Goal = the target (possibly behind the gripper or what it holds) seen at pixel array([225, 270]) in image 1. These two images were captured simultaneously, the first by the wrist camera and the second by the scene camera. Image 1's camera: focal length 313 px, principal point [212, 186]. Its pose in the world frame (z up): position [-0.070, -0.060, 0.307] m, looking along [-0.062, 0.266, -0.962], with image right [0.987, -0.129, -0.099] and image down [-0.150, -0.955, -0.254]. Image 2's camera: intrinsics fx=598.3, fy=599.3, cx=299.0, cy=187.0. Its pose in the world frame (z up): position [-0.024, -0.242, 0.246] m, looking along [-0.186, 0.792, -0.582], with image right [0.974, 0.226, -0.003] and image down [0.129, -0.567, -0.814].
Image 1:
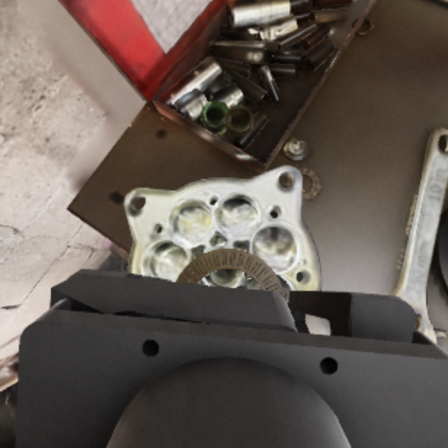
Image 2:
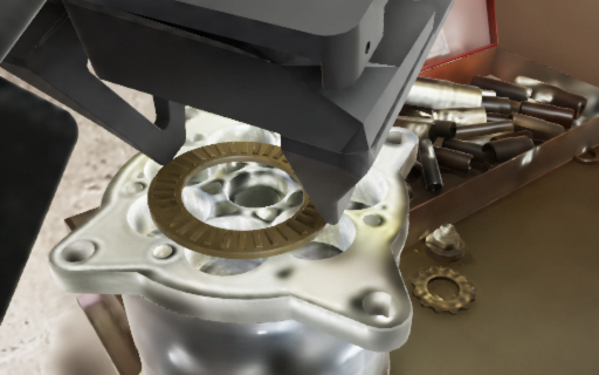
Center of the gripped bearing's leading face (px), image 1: [228, 308]
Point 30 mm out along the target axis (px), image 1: [221, 270]
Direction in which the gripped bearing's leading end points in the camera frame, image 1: [0.04, 0.27, 0.96]
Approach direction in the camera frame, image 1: [0.10, 0.25, 0.96]
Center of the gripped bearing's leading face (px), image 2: [243, 195]
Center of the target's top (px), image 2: [262, 188]
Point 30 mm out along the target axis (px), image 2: [258, 121]
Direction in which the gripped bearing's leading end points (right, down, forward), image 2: [-0.06, 0.81, 0.59]
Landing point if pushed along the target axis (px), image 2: [245, 221]
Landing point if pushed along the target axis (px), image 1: [229, 306]
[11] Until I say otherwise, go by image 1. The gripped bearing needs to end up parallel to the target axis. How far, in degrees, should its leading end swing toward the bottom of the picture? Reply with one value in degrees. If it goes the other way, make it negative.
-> -1
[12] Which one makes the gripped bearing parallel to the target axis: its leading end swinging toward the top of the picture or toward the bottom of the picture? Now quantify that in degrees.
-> 1° up
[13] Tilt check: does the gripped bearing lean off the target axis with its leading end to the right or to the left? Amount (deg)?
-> 4° left
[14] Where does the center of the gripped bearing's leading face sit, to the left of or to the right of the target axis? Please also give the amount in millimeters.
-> 2.2 mm right
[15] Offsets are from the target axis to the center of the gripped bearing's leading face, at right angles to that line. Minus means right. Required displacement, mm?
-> 2.2 mm
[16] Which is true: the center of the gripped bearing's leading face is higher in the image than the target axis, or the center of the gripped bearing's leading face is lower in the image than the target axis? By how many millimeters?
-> 20.7 mm lower
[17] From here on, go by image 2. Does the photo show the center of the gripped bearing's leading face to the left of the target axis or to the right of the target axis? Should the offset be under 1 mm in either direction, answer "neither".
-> Left
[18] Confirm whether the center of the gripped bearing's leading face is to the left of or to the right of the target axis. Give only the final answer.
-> Left
